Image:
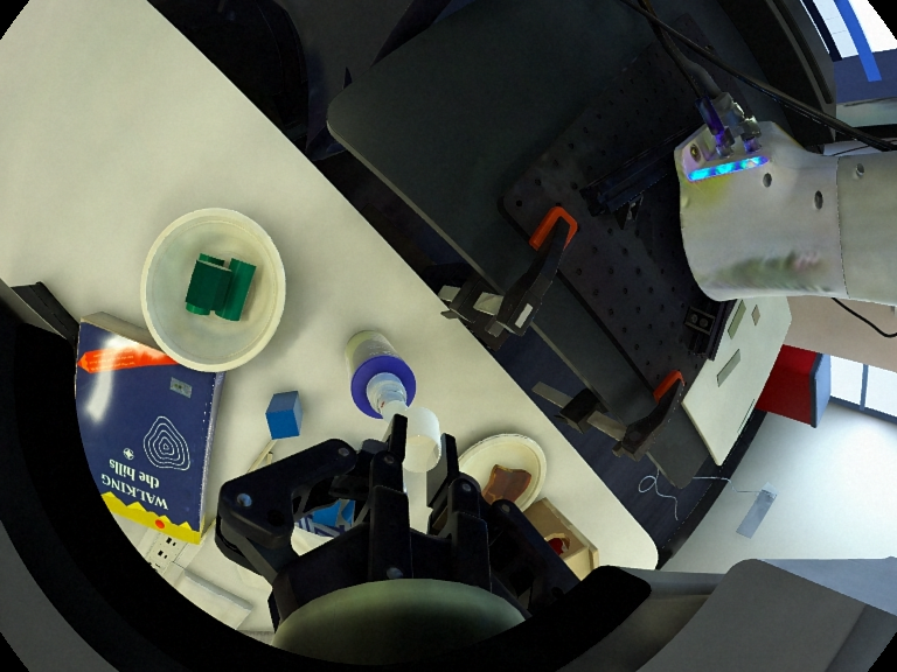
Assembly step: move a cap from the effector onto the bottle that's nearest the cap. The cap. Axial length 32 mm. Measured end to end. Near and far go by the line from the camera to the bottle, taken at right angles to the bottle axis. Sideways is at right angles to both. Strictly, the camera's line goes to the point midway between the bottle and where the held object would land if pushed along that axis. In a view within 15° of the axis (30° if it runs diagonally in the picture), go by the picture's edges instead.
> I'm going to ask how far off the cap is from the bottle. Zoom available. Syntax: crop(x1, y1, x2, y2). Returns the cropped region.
crop(350, 360, 470, 480)
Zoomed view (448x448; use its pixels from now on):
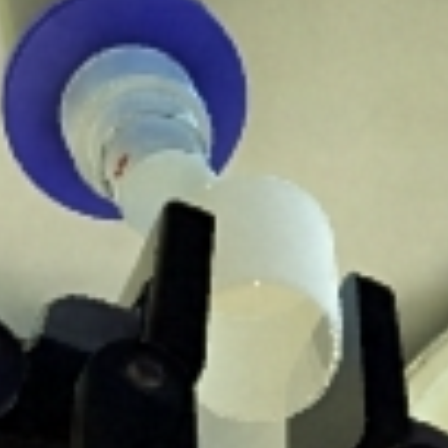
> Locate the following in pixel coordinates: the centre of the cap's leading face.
[250, 249]
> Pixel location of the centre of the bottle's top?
[169, 197]
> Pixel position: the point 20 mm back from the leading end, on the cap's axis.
[255, 312]
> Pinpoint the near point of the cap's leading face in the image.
[216, 180]
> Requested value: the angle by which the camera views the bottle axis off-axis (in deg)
23.3
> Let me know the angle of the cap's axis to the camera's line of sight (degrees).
25.3
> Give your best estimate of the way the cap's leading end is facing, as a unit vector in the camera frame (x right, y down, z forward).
[-0.11, -0.19, 0.97]
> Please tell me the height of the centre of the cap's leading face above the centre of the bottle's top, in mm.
33
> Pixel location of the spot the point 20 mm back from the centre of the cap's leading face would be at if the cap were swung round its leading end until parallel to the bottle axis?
[283, 307]
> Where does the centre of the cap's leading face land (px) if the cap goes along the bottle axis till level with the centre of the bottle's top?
[208, 174]
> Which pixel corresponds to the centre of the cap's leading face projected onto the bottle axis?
[206, 276]
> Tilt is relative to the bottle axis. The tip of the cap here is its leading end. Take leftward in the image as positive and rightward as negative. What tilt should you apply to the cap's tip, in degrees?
10.4°
